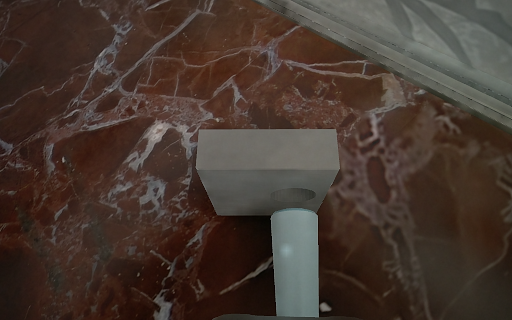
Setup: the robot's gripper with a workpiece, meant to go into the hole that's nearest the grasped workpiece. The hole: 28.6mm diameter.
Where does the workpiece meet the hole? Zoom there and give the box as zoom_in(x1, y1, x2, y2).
zoom_in(150, 110, 360, 320)
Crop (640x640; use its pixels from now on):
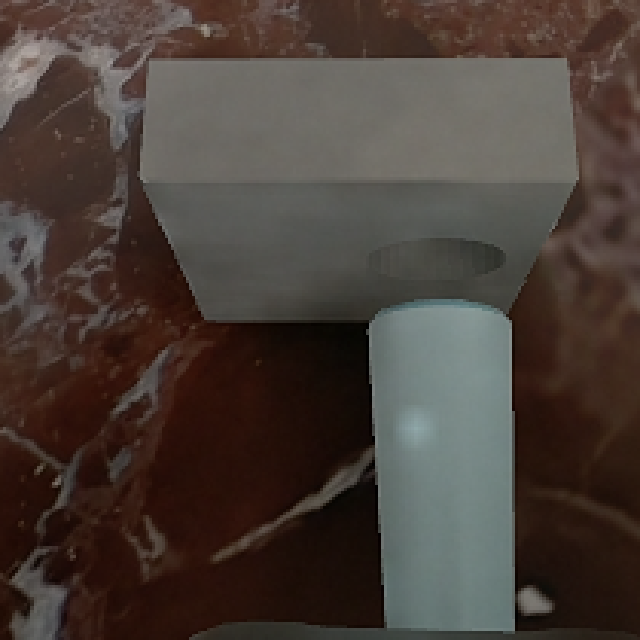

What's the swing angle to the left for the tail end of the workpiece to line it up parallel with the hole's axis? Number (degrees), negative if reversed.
0

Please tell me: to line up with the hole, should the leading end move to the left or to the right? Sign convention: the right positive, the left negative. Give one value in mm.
-0.2

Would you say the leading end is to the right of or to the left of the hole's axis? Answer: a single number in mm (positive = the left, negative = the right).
-0.2

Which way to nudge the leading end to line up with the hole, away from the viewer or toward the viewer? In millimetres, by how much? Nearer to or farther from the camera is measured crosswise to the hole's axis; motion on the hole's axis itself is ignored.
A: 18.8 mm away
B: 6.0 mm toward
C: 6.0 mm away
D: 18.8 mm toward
C

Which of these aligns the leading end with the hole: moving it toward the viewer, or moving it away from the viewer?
Away

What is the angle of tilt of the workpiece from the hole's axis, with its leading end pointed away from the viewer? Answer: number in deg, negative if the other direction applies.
2
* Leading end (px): (438, 312)
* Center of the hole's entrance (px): (435, 260)
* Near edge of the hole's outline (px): (434, 237)
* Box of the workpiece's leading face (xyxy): [373, 292, 504, 331]
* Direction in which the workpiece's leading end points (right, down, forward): [0.01, -0.90, 0.44]
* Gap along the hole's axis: 12.6 mm
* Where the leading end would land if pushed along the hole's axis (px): (436, 251)
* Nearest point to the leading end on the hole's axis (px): (438, 320)
